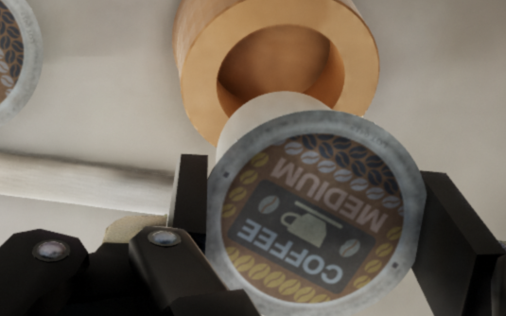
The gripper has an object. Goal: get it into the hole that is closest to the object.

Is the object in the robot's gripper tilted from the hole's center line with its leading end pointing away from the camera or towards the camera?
away

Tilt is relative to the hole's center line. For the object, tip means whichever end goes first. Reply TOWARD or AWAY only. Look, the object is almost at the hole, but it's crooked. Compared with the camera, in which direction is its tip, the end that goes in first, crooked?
AWAY

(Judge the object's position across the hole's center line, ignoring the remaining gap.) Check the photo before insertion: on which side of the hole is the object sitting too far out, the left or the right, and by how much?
The left, 6.1 mm

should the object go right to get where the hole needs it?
yes

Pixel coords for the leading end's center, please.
x=281, y=153

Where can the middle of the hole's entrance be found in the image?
x=280, y=82

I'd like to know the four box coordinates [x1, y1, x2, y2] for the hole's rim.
[216, 24, 344, 136]

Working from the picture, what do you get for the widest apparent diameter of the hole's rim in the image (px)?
130 px

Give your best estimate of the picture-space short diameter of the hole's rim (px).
110 px

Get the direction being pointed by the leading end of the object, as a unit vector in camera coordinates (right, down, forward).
[-0.02, -0.26, 0.97]

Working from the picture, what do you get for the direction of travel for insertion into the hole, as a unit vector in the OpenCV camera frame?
[-0.05, -0.52, 0.85]

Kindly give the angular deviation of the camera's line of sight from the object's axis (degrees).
21°

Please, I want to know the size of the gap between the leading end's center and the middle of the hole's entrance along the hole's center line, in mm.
35.1 mm

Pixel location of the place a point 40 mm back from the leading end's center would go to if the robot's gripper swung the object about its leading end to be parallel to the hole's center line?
x=311, y=254

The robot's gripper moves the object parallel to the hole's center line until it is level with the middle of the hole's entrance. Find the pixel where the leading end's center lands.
x=262, y=89
